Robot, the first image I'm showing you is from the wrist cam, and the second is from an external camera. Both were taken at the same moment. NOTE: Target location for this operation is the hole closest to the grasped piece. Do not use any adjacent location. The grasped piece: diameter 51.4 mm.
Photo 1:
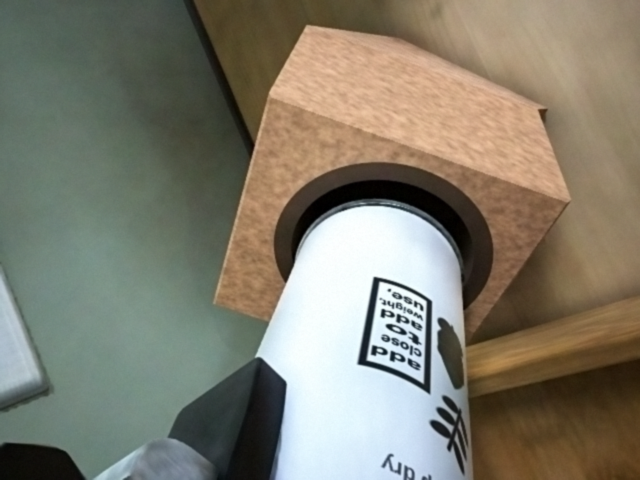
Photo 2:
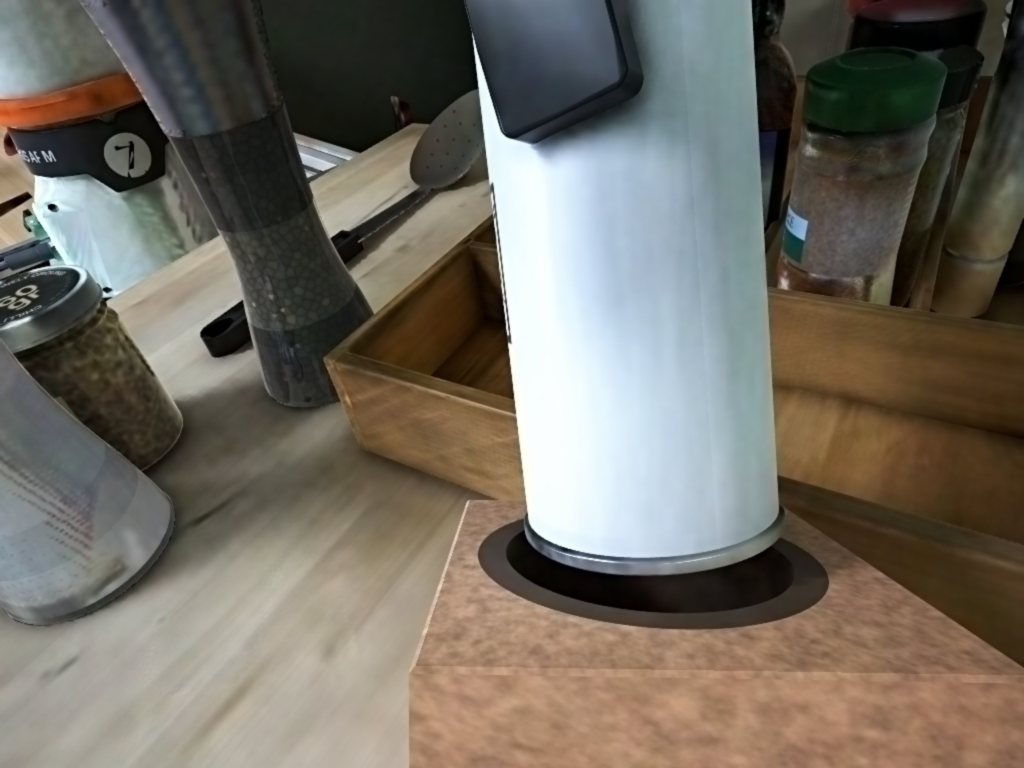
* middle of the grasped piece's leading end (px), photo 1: (377, 274)
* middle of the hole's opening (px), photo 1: (380, 258)
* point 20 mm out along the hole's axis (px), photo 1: (375, 301)
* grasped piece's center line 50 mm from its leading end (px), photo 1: (357, 390)
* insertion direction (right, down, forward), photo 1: [0.15, -0.60, 0.79]
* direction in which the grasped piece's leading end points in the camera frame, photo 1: [0.18, -0.48, 0.86]
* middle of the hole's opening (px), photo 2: (644, 552)
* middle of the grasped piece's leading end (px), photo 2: (649, 519)
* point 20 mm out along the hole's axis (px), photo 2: (646, 457)
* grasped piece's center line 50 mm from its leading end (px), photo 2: (628, 273)
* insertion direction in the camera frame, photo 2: [-0.01, 1.00, 0.08]
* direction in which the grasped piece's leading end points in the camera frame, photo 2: [0.11, 0.98, 0.15]
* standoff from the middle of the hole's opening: 7.1 mm
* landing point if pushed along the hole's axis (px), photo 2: (648, 552)
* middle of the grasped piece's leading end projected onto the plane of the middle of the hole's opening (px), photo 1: (379, 260)
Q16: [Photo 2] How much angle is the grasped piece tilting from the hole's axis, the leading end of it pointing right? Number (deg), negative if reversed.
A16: 5.9
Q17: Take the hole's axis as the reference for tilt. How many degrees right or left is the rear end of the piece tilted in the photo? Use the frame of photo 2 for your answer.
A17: 5.9° left.
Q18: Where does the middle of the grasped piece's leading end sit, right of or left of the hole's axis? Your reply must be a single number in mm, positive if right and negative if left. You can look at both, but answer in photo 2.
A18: 0.9
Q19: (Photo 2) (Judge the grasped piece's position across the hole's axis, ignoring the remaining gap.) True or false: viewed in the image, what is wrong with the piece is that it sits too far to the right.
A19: True
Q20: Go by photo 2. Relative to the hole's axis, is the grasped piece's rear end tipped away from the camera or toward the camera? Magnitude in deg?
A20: toward, 5.4°
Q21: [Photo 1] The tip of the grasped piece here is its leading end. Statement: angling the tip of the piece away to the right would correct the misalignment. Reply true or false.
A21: false
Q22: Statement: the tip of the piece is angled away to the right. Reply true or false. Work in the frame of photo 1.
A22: true
